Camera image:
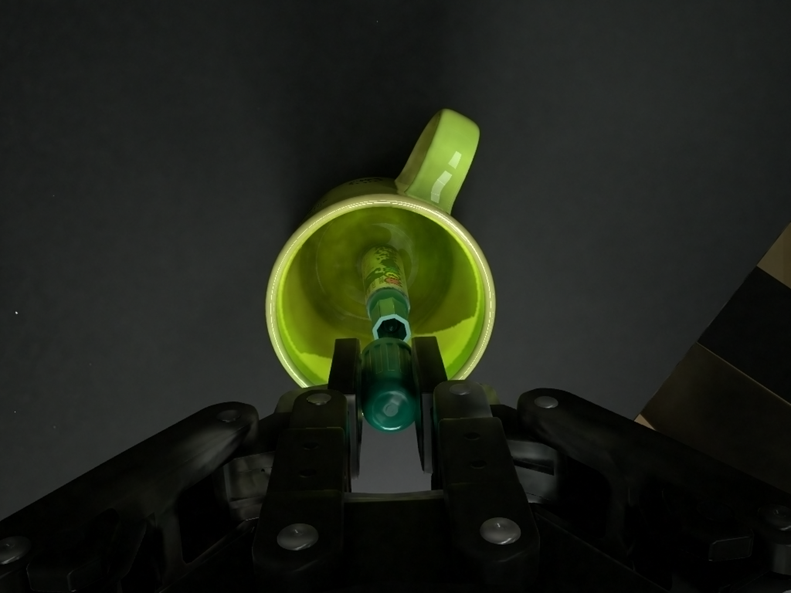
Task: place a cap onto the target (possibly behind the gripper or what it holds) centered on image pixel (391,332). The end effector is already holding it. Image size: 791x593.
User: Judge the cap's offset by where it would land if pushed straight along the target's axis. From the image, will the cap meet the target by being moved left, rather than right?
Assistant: No
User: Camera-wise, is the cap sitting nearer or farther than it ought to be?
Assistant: farther
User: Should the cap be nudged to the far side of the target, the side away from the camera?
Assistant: No
